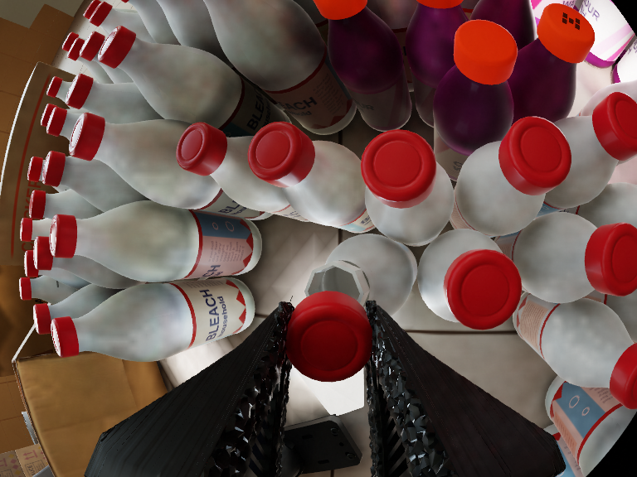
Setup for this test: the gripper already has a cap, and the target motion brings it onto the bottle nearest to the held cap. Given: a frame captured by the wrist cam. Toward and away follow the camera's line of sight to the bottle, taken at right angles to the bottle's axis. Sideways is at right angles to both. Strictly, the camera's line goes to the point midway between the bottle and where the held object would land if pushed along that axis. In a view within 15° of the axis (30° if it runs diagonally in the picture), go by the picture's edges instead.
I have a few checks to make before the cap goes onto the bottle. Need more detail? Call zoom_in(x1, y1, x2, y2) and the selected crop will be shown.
zoom_in(230, 210, 420, 400)
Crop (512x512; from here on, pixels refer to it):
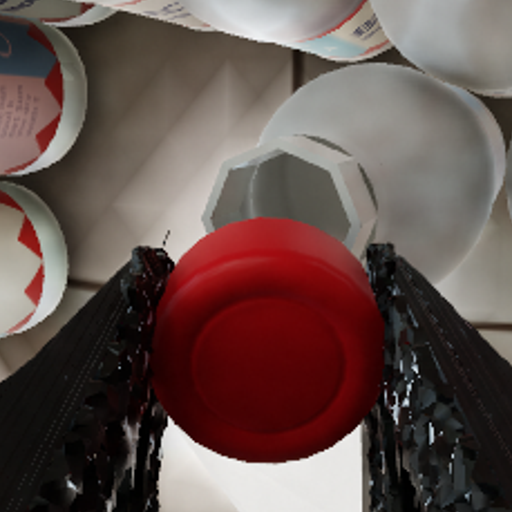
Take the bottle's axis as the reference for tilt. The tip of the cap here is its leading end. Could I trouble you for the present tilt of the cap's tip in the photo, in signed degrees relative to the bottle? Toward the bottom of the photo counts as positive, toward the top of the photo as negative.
-16°
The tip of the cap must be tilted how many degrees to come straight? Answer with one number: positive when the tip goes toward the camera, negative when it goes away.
+13°
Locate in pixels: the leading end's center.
[268, 322]
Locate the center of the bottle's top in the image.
[278, 222]
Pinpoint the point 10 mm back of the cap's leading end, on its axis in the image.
[267, 353]
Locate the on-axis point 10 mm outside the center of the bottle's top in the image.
[253, 232]
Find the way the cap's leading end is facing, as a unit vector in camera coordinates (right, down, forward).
[0.04, -0.06, 1.00]
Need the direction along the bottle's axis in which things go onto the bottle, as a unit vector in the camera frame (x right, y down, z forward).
[0.38, 0.05, 0.92]
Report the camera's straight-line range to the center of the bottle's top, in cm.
10.7 cm
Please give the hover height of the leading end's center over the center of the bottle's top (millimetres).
8 mm
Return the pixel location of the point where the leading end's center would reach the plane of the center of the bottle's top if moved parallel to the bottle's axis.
[288, 307]
